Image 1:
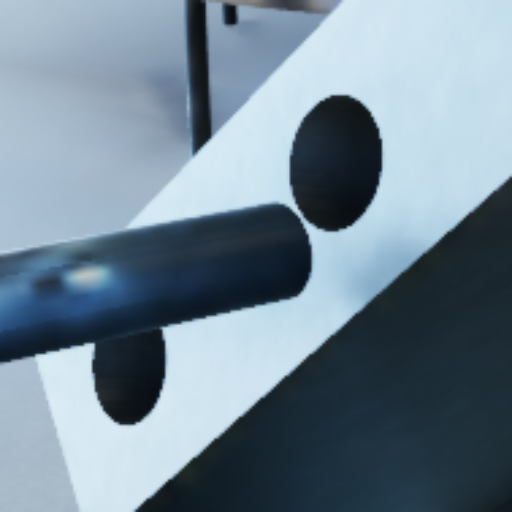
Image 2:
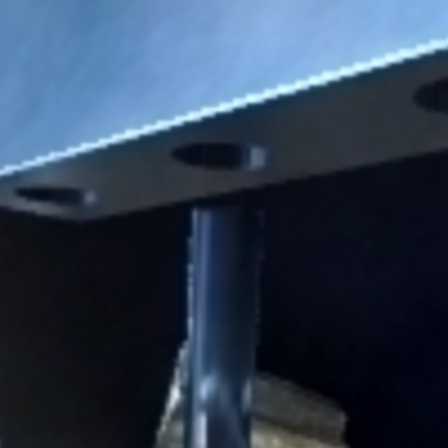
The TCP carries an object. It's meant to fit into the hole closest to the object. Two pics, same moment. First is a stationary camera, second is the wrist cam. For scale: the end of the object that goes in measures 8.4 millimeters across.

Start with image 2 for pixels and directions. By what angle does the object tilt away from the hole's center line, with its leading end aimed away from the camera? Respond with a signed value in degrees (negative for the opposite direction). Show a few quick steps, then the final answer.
If it were straight, the object would be seen about 79° from end-on
It's seen about 92° from end-on
Its back end leans 92 - 79 = 13° away from the camera, so its leading end points towards the camera
Answer: -13
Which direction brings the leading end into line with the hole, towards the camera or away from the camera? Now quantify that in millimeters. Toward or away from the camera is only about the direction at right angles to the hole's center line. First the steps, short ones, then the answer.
Image 2: leading end at [228, 209], hole at [223, 156]
Image 1: leading end at [284, 249], hole at [334, 162]
Let g be the gap along the axis, d the offset away from image 2's camera, and s the offset to the right in image 2
s ≈ 0.8 mm
In image 2 it looks 6.2 mm out along the axis: 0.97 g + 0.25 d = 6.2
In image 1 it looks 8.0 mm across the axis (down is positive): 0.99 d + 0.13 s = 8.0
Solving: g = 4.3 mm, d = 8.0 mm
Answer: 8.0 mm towards
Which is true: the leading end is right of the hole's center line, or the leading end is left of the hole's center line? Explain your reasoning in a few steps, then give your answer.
Leading end at [228, 209], hole at [223, 156]
Gap along the axis ≈ 4.4 mm
Pushed straight in, it lands at [229, 173]
Its miss has a component of 6.8 px right
Scale that way ≈ 8.55 px/mm
Offset = 6.8 / 8.55 = 0.8 mm
Answer: Right
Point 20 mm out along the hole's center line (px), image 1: [155, 138]
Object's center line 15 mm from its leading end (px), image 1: [140, 279]
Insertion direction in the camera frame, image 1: [0.78, 0.14, 0.61]
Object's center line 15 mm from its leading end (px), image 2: [222, 331]
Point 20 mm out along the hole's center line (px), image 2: [216, 333]
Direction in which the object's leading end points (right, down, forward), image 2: [0.05, -0.99, -0.14]
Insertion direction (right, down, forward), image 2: [0.04, -0.99, 0.09]
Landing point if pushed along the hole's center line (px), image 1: [321, 253]
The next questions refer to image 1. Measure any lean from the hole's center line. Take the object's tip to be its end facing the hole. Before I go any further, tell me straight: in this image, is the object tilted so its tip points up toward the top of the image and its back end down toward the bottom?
Yes
